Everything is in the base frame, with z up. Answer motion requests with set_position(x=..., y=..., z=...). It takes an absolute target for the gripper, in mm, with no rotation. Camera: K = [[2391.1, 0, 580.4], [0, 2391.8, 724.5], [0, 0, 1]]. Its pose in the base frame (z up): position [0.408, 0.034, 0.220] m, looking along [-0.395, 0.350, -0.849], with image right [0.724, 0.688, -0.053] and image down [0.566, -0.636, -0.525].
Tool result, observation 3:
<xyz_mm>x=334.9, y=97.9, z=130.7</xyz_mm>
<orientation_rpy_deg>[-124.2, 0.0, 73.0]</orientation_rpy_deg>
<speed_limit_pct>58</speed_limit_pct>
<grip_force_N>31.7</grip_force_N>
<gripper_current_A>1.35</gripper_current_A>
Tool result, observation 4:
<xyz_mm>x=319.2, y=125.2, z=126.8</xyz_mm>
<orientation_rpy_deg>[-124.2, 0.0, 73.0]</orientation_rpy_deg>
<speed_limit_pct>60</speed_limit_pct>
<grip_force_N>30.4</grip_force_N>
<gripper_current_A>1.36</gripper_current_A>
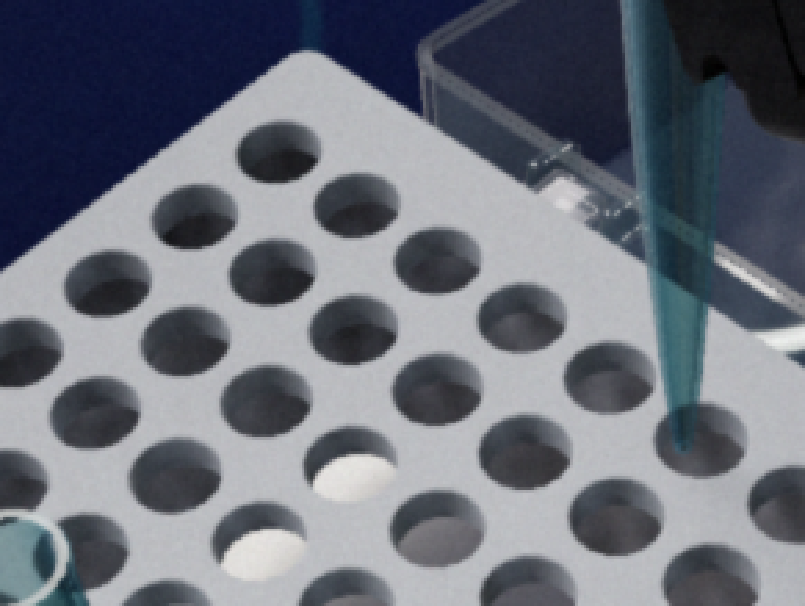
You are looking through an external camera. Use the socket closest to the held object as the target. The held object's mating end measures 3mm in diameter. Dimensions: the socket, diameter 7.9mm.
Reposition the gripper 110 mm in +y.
set_position(x=319.2, y=235.2, z=126.8)
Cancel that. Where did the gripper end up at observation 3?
x=334.9, y=97.9, z=130.7
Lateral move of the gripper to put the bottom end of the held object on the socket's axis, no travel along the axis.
set_position(x=318.6, y=128.2, z=126.8)
